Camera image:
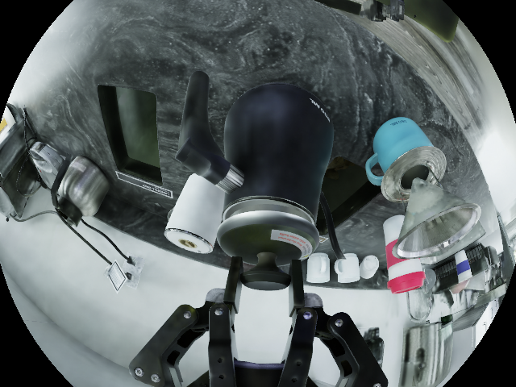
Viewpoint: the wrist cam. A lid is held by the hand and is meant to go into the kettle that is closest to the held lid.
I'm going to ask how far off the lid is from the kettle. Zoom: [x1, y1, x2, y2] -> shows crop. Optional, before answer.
[190, 160, 340, 310]
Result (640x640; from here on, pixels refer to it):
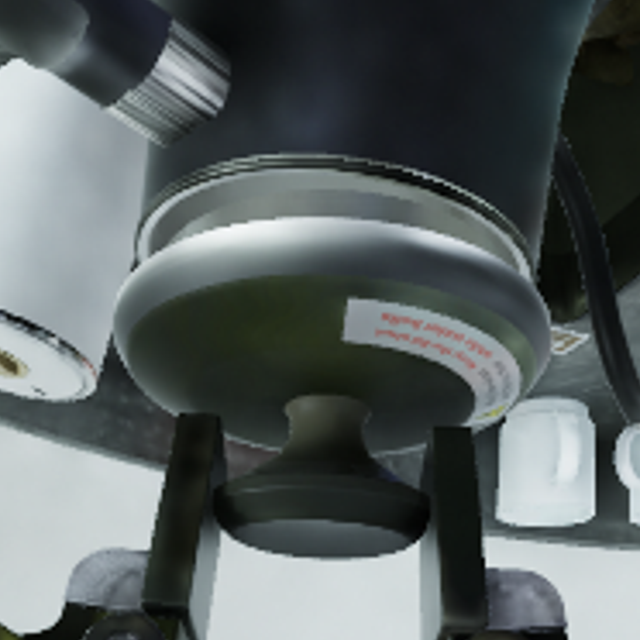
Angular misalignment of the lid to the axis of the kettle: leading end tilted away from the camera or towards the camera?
away
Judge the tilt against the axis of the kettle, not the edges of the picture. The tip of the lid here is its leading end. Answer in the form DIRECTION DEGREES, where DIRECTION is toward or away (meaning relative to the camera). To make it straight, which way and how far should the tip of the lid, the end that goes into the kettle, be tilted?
toward 3.0
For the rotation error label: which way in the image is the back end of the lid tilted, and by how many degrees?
Right, 3.9°
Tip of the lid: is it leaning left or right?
Left.
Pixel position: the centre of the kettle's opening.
(332, 289)
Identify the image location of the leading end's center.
(333, 299)
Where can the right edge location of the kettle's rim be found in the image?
(518, 310)
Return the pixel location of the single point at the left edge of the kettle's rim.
(147, 264)
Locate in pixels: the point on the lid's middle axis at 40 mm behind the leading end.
(323, 499)
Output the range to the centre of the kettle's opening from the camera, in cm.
15.8 cm
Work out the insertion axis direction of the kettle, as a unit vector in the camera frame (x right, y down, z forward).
[0.14, -0.77, 0.62]
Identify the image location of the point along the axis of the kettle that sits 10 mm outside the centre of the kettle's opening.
(326, 334)
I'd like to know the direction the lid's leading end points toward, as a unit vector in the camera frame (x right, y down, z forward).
[0.07, -0.74, 0.67]
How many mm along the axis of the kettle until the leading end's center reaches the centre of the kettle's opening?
4 mm
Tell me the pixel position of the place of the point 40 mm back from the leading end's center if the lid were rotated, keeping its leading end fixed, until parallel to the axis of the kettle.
(306, 500)
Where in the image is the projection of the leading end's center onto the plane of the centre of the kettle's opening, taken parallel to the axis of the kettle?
(336, 281)
